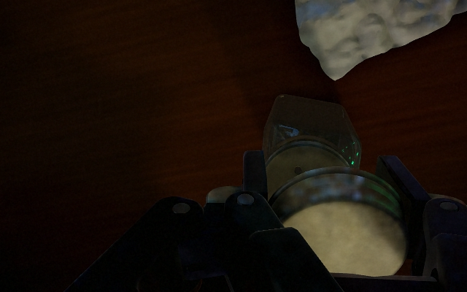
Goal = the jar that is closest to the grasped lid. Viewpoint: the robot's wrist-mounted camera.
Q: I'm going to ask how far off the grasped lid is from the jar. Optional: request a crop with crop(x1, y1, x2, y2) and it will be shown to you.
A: crop(217, 42, 467, 292)
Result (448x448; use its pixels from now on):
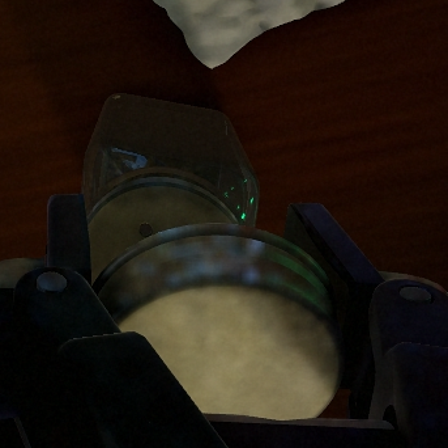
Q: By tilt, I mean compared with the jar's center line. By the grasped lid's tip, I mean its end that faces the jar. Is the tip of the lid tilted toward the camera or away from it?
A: toward
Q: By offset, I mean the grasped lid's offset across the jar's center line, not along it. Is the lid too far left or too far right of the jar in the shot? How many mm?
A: Right, 7 mm
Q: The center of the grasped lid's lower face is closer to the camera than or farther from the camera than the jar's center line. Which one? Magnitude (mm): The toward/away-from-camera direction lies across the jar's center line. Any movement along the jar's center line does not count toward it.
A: Closer, 3 mm
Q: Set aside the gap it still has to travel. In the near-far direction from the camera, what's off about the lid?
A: It's too near the camera.
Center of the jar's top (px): [162, 275]
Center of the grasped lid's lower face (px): [208, 322]
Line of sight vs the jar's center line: 20°
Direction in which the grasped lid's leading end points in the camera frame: [0.02, -0.60, 0.80]
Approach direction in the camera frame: [0.13, -0.23, 0.96]
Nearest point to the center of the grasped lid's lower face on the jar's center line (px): [169, 341]
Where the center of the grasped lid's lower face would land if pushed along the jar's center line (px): [193, 258]
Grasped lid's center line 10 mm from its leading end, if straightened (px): [213, 346]
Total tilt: 24°
